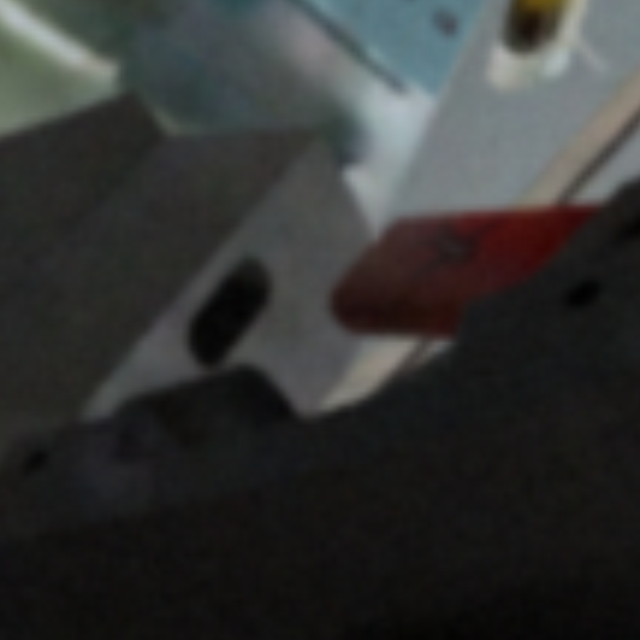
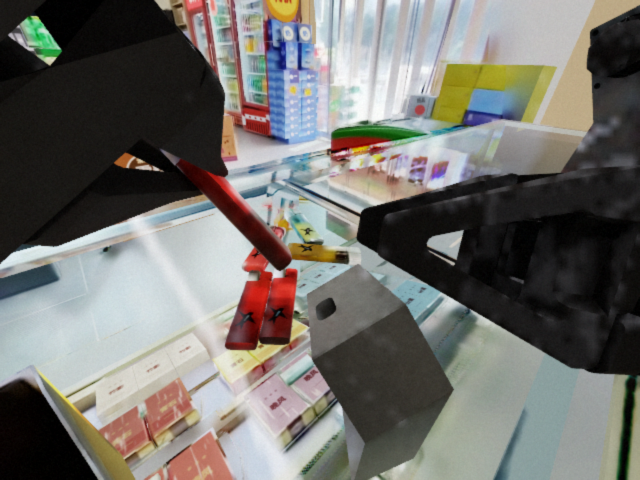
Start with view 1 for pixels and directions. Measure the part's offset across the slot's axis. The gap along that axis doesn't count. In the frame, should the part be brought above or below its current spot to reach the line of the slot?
Below
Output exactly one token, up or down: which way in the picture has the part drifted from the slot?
up
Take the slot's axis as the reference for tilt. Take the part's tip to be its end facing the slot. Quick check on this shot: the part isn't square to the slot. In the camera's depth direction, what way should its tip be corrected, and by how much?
Toward the camera, 14°
